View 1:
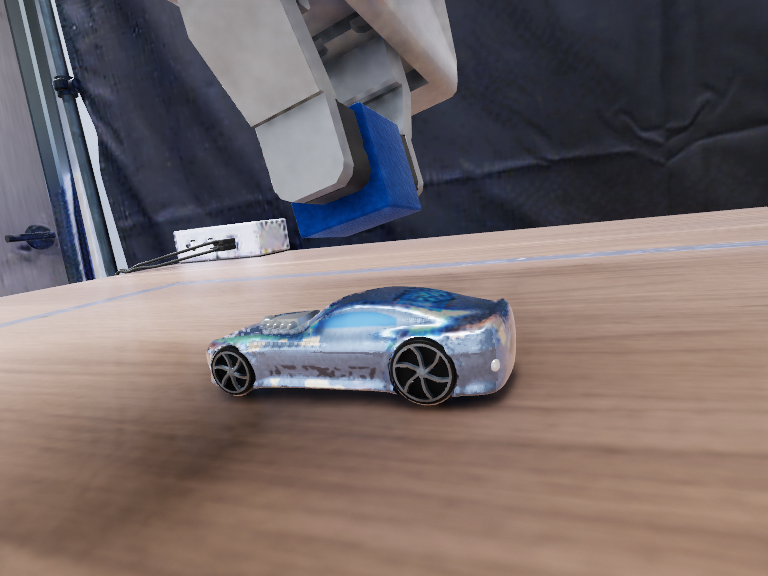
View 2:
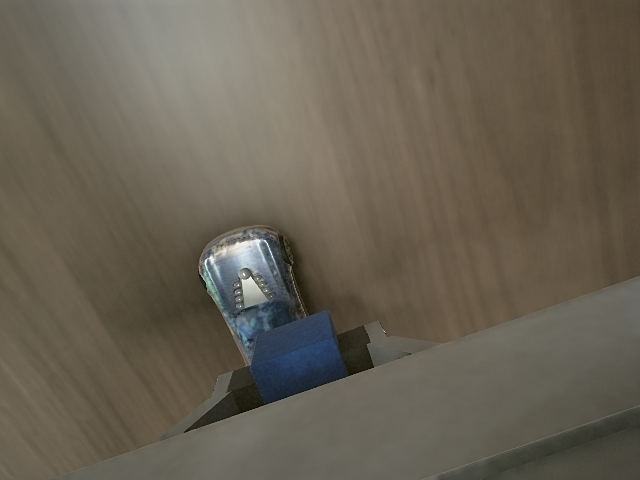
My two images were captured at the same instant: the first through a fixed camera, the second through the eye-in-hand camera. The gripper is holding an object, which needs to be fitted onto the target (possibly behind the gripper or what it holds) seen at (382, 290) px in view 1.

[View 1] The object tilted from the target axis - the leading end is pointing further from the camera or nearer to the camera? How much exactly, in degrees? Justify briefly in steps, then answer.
If it were straight, the object would be seen about 89° from end-on
It's seen about 98° from end-on
Its back end leans 98 - 89 = 9° further from the camera, so its leading end points nearer to the camera
=> nearer, 9°
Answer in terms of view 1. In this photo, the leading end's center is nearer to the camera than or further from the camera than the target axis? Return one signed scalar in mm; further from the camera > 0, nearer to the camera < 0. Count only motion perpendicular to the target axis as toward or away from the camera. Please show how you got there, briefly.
View 1: leading end at (365, 223), target at (382, 290)
View 2: leading end at (305, 355), target at (275, 358)
Let g be the gap along the axis, d the offset away from view 1's camera, and s the offset to the right in view 1
s ≈ -2.2 mm
In view 1 it looks 17.9 mm out along the axis: 0.99 g + 0.17 d = 17.9
In view 2 it looks 9.6 mm across the axis (right is positive): 0.68 d + 0.73 s = 9.6
Solving: g = 15.3 mm, d = 16.5 mm
=> 16.5
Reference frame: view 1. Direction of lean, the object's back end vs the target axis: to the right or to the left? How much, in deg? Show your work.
Leading end at (365, 223)
10 mm back along its center line: (354, 187)
If it were straight, that would be at (360, 184)
The difference has a component of 6.3 px to the left
At about 3.85 px/mm, that's 6.3 / 3.85 = 1.6 mm
Its back end leans asin(1.6 / 10) = 9° that way, so its leading end points to the right
=> left, 9°
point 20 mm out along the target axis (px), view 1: (371, 203)
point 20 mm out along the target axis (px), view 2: (273, 395)
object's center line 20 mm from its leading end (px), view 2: (306, 383)
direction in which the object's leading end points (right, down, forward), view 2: [-0.05, -0.18, 0.98]
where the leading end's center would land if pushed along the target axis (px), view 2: (304, 328)
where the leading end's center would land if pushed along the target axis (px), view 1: (372, 281)
